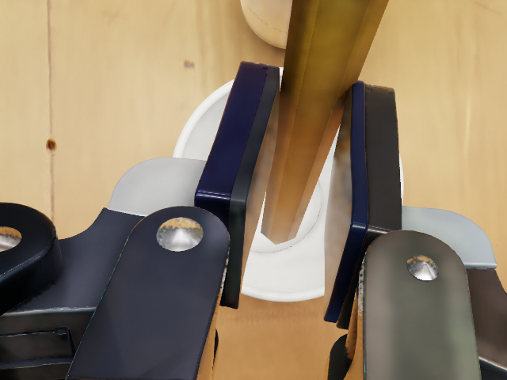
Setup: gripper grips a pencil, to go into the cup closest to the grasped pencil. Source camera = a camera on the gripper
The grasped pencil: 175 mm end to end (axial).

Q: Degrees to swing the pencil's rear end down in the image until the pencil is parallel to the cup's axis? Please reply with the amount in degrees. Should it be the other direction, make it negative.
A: 13.5
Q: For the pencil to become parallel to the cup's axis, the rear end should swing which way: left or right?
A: Right
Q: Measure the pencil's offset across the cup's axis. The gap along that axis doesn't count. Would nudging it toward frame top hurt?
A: No
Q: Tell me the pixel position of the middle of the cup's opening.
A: (288, 183)
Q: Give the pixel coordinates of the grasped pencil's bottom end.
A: (275, 244)
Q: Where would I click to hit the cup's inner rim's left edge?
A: (176, 183)
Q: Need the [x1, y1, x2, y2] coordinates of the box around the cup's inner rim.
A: [177, 74, 397, 293]
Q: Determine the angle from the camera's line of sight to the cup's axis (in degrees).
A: 8.0°
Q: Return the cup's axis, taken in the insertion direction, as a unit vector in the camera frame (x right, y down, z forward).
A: [-0.06, 0.06, 1.00]
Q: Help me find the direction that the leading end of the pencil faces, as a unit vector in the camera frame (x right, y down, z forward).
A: [-0.02, 0.29, 0.96]
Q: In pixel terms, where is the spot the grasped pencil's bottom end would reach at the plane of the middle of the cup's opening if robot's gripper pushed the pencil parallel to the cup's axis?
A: (275, 244)
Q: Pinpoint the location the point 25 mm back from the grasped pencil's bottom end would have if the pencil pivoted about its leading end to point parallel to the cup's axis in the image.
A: (282, 246)
